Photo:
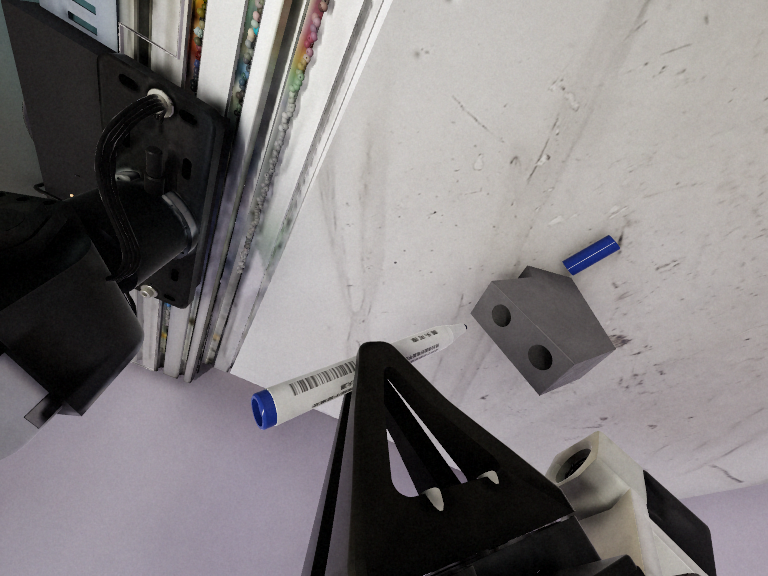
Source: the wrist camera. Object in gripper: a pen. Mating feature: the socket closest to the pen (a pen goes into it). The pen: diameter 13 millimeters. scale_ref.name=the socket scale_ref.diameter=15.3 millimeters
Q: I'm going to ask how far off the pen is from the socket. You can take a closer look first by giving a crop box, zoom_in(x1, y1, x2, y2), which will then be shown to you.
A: zoom_in(390, 250, 540, 400)
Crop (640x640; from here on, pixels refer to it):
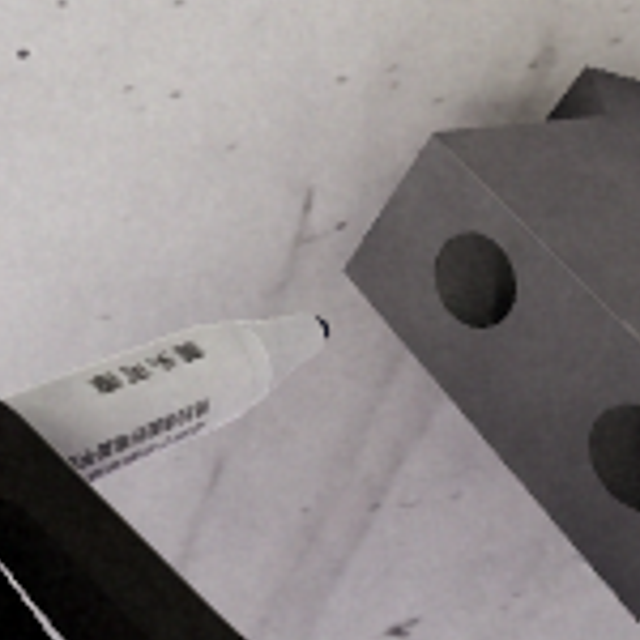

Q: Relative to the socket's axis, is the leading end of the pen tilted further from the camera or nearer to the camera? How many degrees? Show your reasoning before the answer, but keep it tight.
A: If it were straight, the pen would be seen about 46° from end-on
It's seen about 35° from end-on
Its tail end leans 46 - 35 = 11° nearer to the camera, so its leading end points further from the camera
=> Further, 11 deg

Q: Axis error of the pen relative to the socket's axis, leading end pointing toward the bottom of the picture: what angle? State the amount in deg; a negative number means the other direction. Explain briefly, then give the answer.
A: Leading end at (326, 326)
50 mm back along its center line: (99, 419)
If it were straight, that would be at (40, 380)
The difference has a component of 47.2 px toward the bottom of the picture
At about 8.23 px/mm, that's 47.2 / 8.23 = 5.7 mm
Its tail end leans asin(5.7 / 50) = 7° that way, so its leading end points toward the top of the picture
=> -7

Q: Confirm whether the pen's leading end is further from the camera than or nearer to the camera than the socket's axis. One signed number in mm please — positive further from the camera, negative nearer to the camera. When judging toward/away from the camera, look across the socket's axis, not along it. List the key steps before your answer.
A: Leading end at (326, 326), socket at (473, 279)
Gap along the axis ≈ 31.3 mm
Pushed straight in, it lands at (469, 298)
Its miss has a component of 9.1 px further from the camera
Scale that way ≈ 5.15 px/mm
Offset = 9.1 / 5.15 = 1.8 mm
=> 1.8
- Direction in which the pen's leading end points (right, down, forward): [0.74, -0.14, 0.66]
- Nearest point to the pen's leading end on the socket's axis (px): (330, 305)
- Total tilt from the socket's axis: 13 deg
